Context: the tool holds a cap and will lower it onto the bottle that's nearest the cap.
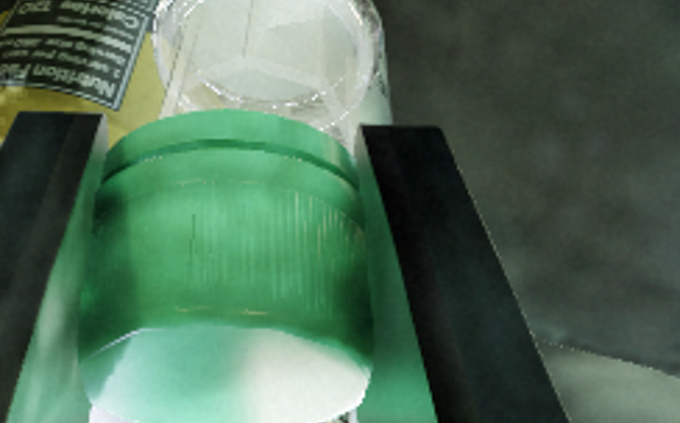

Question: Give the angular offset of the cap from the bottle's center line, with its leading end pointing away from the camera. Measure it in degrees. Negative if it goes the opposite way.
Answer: -13

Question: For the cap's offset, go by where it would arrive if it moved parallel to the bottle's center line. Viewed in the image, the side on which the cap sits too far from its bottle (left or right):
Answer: Left

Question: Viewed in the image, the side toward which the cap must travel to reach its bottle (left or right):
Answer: Right

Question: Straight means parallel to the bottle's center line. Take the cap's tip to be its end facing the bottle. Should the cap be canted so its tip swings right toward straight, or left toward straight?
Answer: Right

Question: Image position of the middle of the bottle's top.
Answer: (254, 141)

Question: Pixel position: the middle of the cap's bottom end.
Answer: (230, 191)

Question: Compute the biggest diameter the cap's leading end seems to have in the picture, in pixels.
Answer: 268 px

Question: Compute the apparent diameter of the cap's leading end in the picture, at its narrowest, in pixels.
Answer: 151 px

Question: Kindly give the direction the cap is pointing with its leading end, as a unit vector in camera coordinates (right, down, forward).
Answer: [0.00, -0.73, 0.68]

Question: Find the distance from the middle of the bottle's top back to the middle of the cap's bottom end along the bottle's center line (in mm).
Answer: 6.9 mm

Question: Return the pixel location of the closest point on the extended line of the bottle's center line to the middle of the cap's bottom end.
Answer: (249, 189)

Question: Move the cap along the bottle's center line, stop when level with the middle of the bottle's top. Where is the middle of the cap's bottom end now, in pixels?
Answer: (237, 144)
